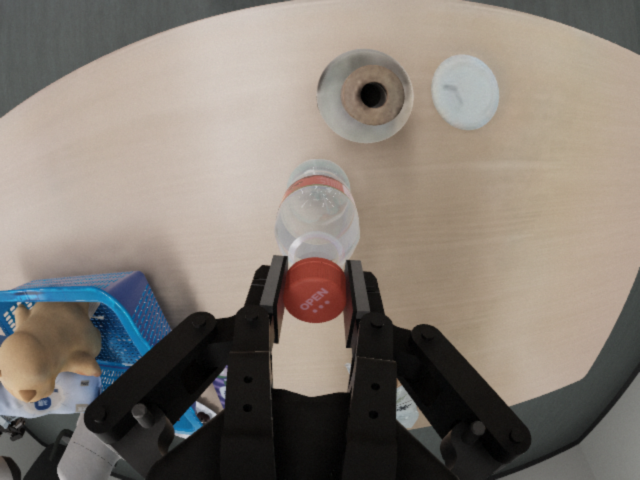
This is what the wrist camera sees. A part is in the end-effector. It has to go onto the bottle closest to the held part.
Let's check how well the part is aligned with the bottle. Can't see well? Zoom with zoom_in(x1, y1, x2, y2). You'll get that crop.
zoom_in(240, 180, 380, 320)
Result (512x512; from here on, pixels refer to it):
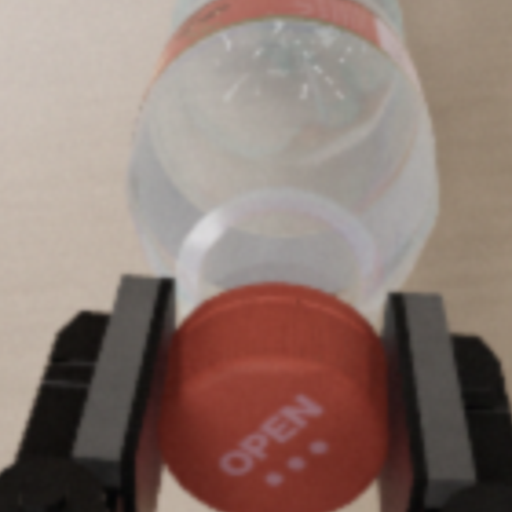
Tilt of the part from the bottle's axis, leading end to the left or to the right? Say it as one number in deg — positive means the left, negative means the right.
-0.9
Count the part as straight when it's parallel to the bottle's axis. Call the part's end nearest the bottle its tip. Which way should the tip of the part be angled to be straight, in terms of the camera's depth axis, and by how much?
Away from the camera, 5.9°
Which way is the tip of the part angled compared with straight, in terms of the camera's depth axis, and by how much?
Toward the camera, 5.9°
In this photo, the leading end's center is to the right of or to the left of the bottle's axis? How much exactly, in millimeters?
0 mm
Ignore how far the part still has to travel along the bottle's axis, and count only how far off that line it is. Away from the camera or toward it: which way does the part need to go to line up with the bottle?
away
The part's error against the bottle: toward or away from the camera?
Toward
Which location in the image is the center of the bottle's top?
(279, 287)
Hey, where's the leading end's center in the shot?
(276, 371)
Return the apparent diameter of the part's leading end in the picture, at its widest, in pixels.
221
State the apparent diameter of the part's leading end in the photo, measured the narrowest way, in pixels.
168
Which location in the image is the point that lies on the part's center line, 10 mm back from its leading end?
(274, 423)
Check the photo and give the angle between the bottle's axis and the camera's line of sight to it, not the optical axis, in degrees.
29.9
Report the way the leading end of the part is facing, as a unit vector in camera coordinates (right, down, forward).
[0.02, -0.53, 0.85]
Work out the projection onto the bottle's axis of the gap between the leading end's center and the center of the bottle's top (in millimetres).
25
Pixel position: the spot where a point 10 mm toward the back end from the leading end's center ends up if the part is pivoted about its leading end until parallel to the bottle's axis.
(275, 417)
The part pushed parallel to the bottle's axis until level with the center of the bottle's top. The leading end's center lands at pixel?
(279, 276)
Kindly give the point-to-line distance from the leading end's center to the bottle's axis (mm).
2
